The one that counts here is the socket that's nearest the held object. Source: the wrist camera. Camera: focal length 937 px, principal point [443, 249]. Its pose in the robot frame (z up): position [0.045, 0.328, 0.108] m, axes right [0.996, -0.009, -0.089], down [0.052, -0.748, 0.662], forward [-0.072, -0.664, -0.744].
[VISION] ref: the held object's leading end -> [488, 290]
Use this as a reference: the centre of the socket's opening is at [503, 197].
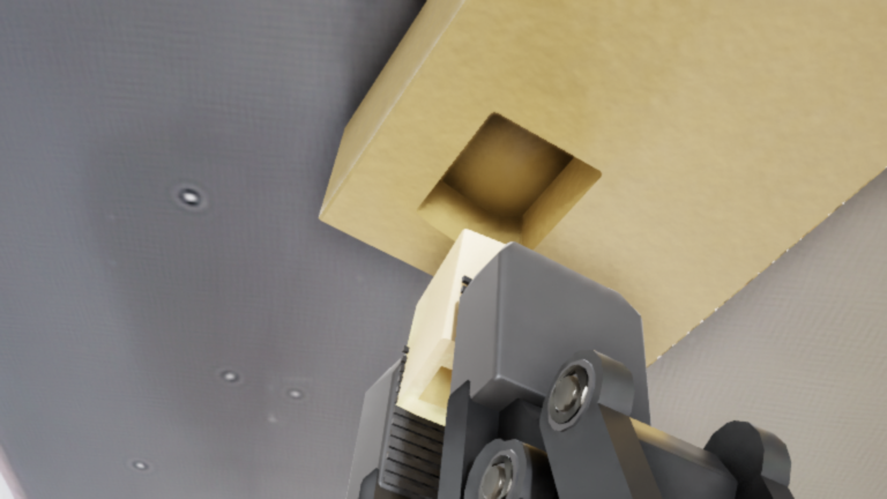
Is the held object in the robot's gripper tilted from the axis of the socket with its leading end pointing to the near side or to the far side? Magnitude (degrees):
Near side, 4 degrees
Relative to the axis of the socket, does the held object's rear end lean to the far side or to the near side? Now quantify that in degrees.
Far side, 4 degrees
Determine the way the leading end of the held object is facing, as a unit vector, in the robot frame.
[0.07, 0.07, -1.00]
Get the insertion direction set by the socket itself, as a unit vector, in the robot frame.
[0.00, 0.00, -1.00]
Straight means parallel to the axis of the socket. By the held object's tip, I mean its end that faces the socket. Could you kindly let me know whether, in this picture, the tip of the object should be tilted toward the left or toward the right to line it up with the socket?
The tip should be tilted toward the left.
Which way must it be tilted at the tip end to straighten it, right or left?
left
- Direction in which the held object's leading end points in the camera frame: [0.15, -0.71, 0.69]
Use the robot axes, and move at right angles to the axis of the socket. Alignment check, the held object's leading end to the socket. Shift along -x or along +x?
+x
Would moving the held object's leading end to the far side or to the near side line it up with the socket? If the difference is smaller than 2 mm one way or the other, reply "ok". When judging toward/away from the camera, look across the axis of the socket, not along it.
Near side
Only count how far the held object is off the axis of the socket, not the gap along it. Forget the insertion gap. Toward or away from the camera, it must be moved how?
Toward the camera
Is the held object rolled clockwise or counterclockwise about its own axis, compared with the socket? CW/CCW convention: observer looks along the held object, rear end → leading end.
Counterclockwise
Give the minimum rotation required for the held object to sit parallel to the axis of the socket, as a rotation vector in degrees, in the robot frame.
[-4, 4, 0]
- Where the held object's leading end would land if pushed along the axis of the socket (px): [491, 251]
